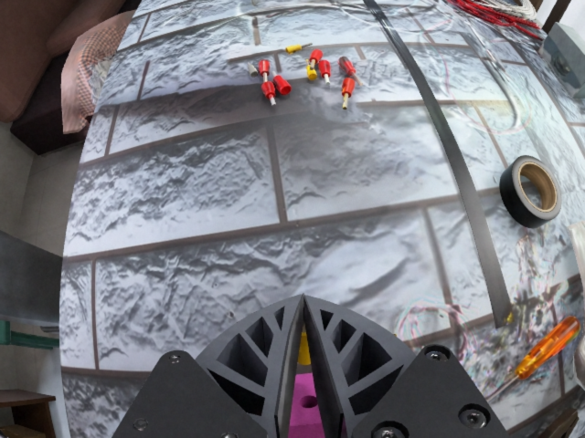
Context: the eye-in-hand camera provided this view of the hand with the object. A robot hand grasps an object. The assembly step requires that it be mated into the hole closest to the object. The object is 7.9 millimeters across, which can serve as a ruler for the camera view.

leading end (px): [305, 359]
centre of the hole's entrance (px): [308, 401]
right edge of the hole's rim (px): [318, 400]
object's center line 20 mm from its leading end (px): [303, 322]
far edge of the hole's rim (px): [308, 395]
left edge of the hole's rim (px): [299, 402]
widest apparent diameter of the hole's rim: 19 px
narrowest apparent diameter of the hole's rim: 13 px
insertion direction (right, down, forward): [0.08, 0.99, 0.15]
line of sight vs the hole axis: 46 degrees
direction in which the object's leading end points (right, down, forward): [0.07, 0.98, 0.21]
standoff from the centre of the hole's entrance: 22 mm
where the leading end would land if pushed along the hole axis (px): [308, 395]

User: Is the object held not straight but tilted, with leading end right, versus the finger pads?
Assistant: yes

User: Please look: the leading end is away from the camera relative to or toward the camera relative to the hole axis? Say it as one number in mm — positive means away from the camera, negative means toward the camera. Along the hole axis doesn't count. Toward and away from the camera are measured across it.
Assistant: 4

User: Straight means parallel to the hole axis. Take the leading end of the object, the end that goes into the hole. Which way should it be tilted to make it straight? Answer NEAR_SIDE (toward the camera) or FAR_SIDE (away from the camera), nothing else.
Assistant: NEAR_SIDE

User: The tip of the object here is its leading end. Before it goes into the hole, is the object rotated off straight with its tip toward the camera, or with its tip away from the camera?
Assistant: It's rotated with its tip away from the camera.
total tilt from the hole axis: 4 degrees
